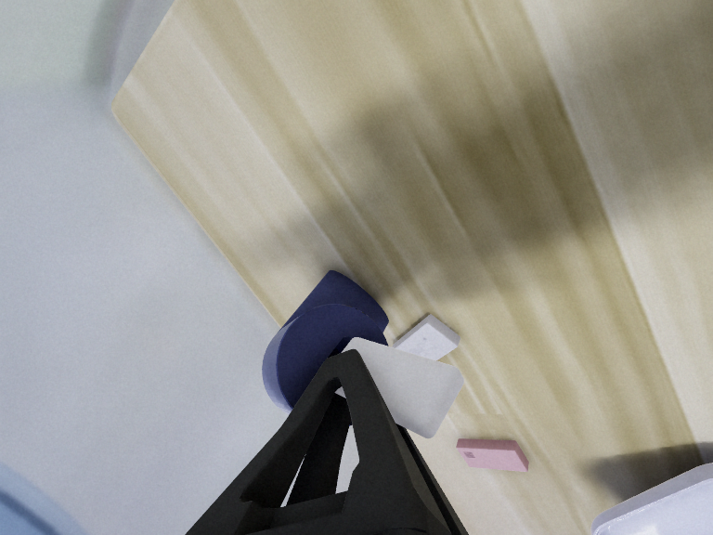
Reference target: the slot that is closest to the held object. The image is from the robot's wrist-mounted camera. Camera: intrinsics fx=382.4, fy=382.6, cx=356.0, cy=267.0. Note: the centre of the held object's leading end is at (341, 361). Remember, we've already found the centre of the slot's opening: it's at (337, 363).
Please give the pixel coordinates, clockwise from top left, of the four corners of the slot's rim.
(346, 333), (362, 348), (328, 394), (310, 379)
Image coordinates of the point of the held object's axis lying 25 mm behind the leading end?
(384, 378)
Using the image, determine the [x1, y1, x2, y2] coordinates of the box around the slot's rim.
[310, 333, 362, 394]
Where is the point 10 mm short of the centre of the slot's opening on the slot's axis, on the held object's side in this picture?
(344, 362)
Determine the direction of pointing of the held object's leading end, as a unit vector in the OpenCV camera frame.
[-0.66, -0.06, 0.75]
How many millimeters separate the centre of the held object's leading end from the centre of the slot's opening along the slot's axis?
6.3 mm
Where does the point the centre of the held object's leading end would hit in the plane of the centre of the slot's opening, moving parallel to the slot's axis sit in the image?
(336, 362)
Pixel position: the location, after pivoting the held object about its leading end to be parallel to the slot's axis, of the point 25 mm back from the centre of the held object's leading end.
(363, 358)
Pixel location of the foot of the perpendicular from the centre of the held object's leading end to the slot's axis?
(342, 362)
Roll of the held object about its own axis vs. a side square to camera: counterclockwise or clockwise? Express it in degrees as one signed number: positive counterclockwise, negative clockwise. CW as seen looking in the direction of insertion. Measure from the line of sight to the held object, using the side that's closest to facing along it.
-23
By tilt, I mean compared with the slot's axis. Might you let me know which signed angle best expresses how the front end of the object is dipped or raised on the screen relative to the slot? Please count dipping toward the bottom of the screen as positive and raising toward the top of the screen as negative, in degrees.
-20°
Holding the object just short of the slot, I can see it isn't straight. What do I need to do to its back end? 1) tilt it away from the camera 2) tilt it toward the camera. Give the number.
2
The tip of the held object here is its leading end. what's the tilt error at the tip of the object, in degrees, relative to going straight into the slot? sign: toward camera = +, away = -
+20°
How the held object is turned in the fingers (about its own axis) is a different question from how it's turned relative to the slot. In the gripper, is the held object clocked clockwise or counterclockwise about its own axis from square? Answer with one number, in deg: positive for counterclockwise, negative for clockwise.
-1
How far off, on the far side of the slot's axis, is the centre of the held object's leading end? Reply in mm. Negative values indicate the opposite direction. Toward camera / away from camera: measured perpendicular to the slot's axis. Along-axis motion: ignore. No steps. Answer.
-0.3
